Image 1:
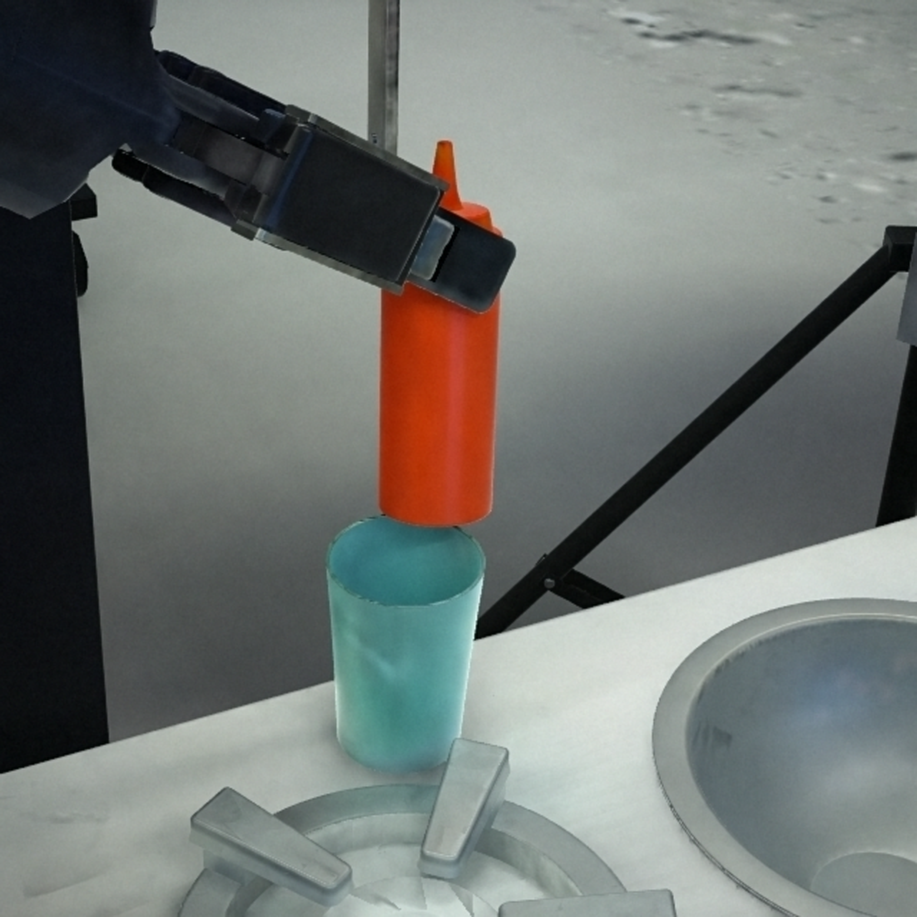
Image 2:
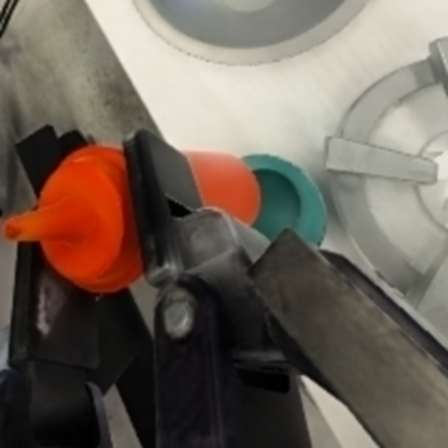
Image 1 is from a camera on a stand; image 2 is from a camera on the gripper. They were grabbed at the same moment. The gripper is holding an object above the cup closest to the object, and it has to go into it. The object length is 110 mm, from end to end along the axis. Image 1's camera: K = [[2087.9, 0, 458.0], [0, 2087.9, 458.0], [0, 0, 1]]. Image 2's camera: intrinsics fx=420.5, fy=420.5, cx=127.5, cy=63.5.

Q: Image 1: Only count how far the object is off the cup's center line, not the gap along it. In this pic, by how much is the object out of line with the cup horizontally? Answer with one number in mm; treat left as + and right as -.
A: -8.1 mm
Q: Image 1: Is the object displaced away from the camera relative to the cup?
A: Yes
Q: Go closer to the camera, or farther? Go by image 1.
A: Closer.
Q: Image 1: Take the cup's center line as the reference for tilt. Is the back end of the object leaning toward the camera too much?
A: No
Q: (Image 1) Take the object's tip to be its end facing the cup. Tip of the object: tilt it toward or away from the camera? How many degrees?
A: Away, 15°
